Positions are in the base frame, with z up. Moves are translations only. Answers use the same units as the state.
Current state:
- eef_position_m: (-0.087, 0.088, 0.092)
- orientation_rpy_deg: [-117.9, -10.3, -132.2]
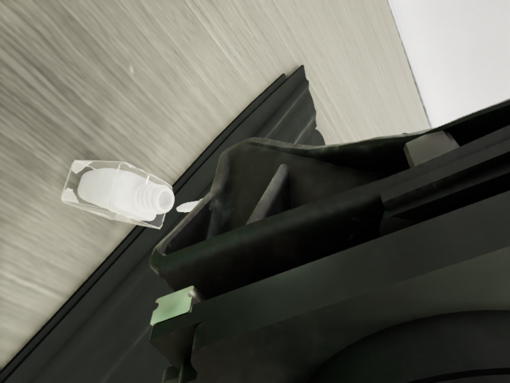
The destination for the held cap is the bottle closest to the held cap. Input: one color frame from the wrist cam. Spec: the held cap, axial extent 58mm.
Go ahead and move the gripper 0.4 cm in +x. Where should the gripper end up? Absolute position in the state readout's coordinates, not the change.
(-0.083, 0.088, 0.092)
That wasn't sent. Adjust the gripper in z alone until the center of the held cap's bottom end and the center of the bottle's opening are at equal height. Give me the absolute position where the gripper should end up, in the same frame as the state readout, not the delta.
(-0.087, 0.088, 0.088)
